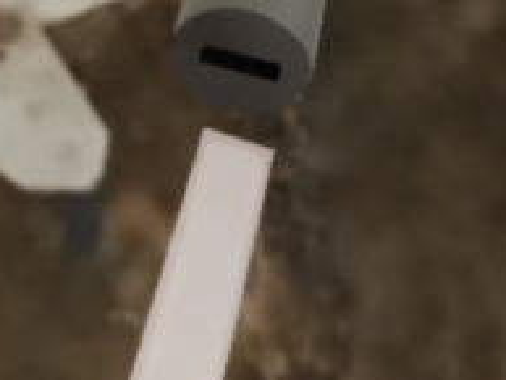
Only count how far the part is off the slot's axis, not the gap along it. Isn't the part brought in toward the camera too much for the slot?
No
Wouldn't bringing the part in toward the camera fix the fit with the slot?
Yes
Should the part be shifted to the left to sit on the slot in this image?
Yes
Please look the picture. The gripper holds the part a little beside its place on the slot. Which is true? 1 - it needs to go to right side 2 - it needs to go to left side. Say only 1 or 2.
2
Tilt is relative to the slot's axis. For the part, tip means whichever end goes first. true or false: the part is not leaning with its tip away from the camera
false
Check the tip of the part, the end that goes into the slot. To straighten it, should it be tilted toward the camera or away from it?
Toward the camera
